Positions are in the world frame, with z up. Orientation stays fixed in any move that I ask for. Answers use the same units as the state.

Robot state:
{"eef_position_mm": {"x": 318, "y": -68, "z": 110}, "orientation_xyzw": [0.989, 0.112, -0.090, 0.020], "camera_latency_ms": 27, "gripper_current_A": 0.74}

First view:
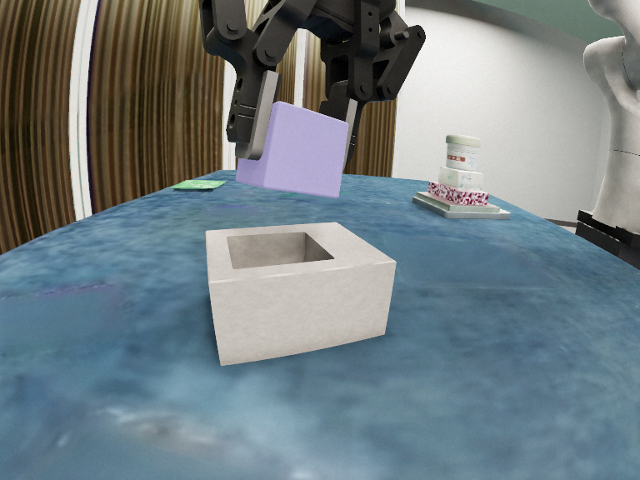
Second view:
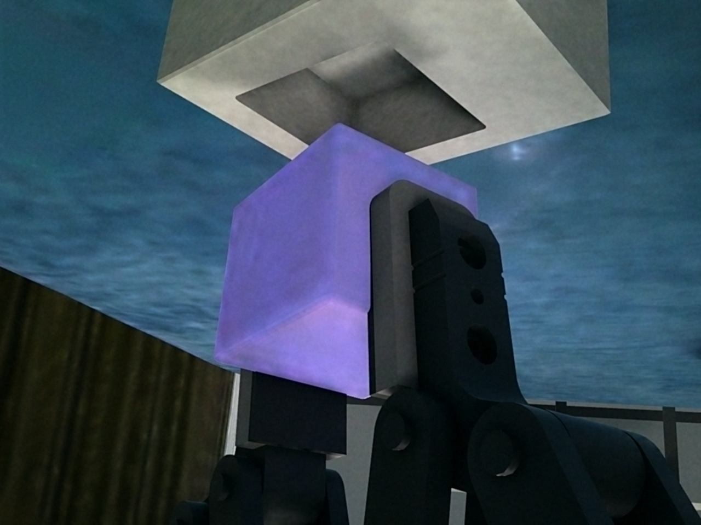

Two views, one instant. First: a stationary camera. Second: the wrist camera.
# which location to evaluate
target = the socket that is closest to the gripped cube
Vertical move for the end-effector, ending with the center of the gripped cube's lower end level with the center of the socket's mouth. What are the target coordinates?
{"x": 318, "y": -68, "z": 84}
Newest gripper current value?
0.74 A
